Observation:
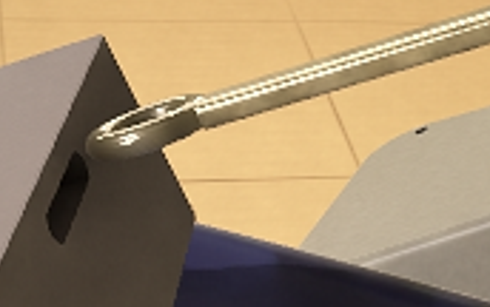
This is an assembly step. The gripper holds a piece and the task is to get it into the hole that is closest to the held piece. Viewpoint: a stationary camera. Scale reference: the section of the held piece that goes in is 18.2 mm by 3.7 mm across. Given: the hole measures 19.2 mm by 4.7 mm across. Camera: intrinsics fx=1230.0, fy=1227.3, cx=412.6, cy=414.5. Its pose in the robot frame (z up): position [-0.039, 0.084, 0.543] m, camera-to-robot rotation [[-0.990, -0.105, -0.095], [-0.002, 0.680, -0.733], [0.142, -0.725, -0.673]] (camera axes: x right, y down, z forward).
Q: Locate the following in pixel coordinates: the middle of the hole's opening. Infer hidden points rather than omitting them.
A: [68, 196]
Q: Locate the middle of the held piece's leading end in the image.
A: [91, 145]
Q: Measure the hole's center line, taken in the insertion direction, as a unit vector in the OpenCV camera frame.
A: [-0.95, 0.23, 0.21]
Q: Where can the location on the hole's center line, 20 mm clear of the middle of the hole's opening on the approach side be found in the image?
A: [206, 155]
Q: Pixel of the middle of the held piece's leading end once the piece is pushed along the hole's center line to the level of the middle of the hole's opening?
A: [76, 150]
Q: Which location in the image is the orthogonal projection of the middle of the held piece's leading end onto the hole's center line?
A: [84, 191]
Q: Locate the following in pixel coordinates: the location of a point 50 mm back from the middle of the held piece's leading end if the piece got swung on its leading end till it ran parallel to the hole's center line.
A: [438, 40]
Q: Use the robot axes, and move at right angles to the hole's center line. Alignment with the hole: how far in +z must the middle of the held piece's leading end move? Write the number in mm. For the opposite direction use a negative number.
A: -1.6
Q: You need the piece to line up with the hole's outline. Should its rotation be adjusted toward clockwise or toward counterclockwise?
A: It should be adjusted toward counterclockwise.
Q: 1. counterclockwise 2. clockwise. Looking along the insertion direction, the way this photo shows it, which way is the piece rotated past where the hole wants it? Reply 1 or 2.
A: 2
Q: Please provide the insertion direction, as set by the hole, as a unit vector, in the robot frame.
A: [0.90, 0.00, -0.44]
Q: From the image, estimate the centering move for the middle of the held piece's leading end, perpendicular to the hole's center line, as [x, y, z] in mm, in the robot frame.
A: [-0.8, 9.0, -1.6]
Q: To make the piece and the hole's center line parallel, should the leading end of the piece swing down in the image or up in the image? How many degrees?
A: 0°
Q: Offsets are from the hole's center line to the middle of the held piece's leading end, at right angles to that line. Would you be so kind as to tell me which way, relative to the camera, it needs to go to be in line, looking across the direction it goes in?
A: Toward the camera
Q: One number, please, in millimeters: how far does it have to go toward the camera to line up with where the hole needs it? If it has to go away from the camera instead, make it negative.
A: +7.3 mm
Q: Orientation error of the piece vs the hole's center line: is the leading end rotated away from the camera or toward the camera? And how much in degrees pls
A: Away, 1°
